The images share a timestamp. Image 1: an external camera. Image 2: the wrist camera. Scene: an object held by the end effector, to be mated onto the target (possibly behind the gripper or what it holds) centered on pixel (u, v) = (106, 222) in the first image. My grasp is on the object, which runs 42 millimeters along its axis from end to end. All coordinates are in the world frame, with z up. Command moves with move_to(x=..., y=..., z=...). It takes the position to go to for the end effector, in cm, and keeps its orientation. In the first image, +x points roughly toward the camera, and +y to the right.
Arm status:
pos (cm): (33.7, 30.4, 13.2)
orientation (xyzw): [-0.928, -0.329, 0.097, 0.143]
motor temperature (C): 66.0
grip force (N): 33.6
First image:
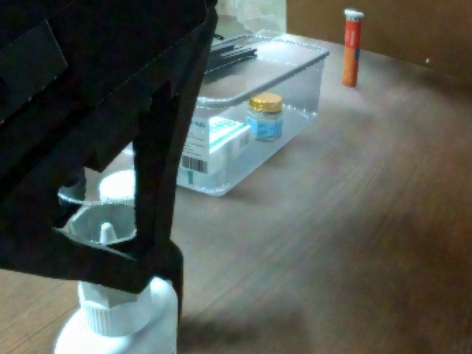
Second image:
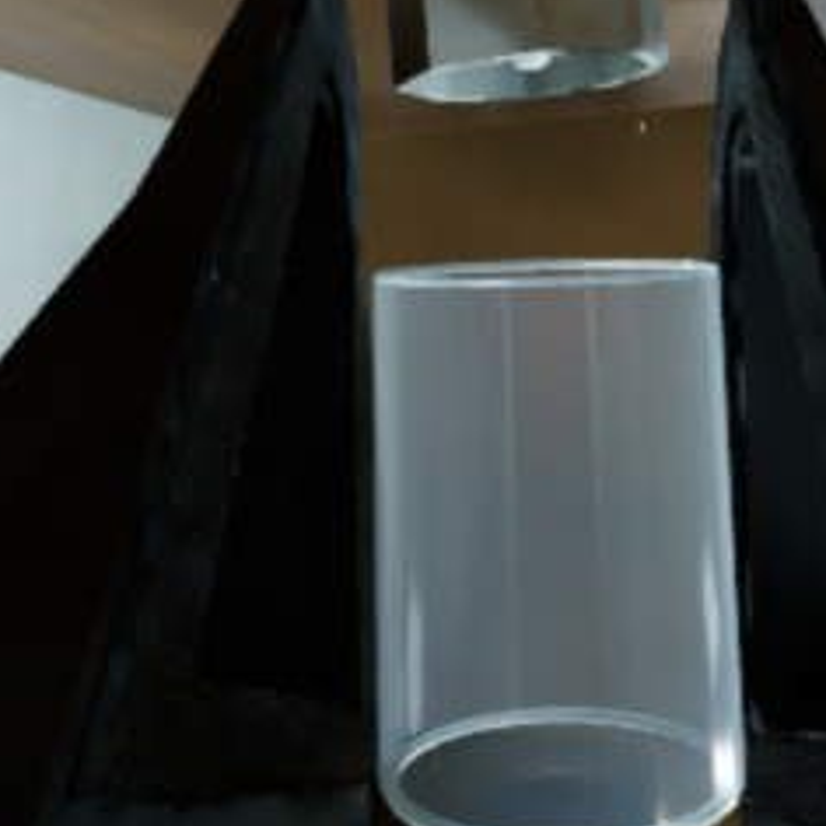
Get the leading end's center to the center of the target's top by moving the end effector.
move_to(x=33.7, y=30.4, z=11.4)

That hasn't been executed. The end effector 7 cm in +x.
move_to(x=40.7, y=30.4, z=13.2)
